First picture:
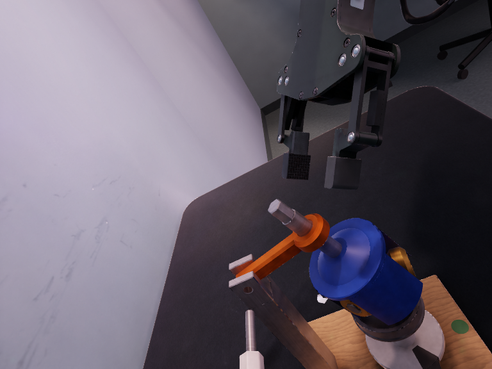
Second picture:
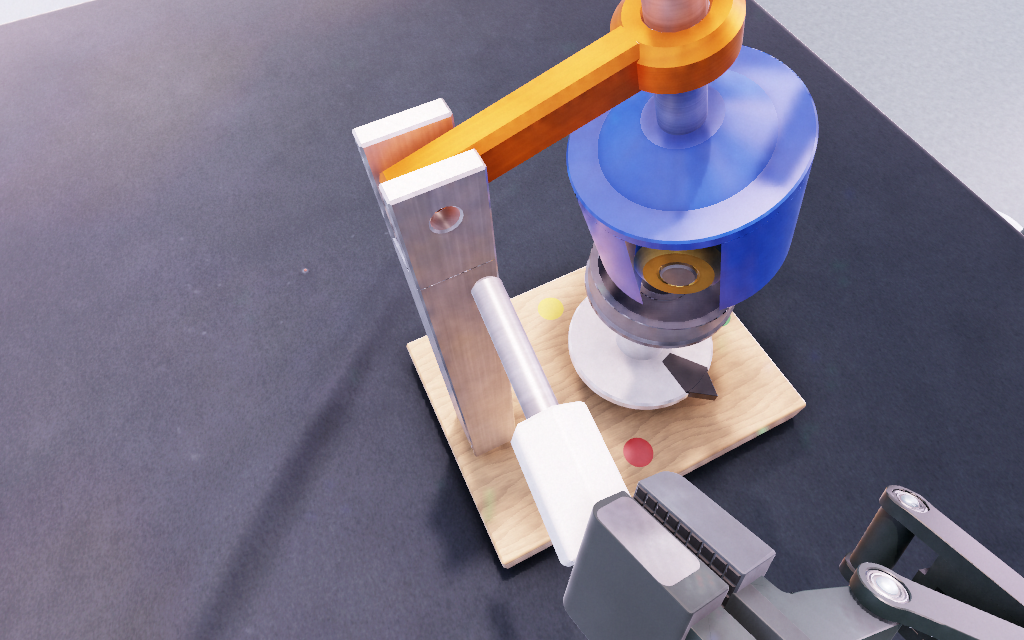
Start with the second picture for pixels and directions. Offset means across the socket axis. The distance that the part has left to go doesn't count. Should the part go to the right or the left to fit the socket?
It should go to the left.

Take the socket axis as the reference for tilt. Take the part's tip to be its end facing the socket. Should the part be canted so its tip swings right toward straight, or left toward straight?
Left

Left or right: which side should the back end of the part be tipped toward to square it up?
Right

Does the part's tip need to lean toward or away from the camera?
It needs to lean away from the camera.

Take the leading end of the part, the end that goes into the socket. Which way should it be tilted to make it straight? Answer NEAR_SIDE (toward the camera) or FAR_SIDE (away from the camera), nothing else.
FAR_SIDE

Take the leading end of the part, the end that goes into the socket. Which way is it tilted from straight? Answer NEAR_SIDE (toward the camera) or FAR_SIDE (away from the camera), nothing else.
NEAR_SIDE
